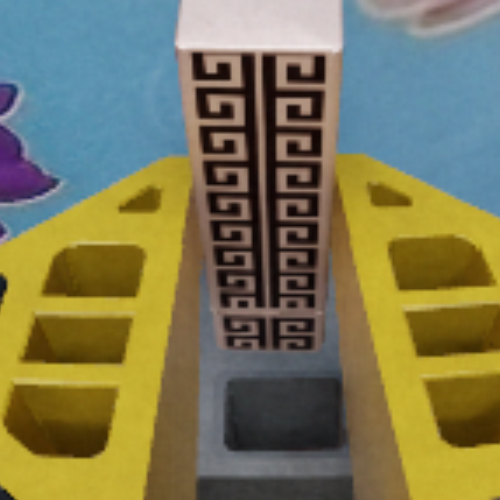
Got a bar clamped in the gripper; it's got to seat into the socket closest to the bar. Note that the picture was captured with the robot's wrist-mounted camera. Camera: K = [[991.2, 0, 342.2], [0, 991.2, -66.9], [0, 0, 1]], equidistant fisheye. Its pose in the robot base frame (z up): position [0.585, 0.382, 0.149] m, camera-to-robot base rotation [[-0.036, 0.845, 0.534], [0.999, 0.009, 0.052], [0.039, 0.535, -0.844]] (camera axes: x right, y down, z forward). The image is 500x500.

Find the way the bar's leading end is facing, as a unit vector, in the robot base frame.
[0.99, 0.00, -0.17]

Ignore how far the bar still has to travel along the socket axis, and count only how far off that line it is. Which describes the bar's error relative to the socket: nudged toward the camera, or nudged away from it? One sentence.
It's nudged away from the camera.

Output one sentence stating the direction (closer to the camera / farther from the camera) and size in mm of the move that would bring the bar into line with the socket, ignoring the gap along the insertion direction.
Move it 7.3 mm closer to the camera.

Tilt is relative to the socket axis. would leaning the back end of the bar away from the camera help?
yes

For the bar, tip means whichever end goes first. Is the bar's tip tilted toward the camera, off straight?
No.

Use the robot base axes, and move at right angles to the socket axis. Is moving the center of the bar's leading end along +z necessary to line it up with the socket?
yes

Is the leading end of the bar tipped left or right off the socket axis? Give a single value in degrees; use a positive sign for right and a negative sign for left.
0

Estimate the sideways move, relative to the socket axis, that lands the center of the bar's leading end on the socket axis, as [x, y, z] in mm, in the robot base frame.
[0.0, 2.0, 7.2]

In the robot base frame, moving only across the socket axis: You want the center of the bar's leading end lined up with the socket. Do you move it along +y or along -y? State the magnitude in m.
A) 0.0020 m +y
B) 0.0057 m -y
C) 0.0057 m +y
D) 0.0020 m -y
A

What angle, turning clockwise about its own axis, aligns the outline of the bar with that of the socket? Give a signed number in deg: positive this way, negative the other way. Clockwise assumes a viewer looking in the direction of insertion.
-1

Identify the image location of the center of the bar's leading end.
(269, 322)

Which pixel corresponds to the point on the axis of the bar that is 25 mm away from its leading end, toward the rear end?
(266, 253)

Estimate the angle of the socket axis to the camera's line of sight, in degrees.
30

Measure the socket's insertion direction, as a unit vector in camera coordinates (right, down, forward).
[-0.02, 0.84, 0.53]

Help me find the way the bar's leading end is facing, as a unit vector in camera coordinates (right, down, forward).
[-0.04, 0.74, 0.67]

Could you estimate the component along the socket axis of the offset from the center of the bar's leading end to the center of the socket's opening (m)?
0.0201

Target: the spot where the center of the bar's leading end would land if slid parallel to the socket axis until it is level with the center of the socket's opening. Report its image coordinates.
(273, 381)
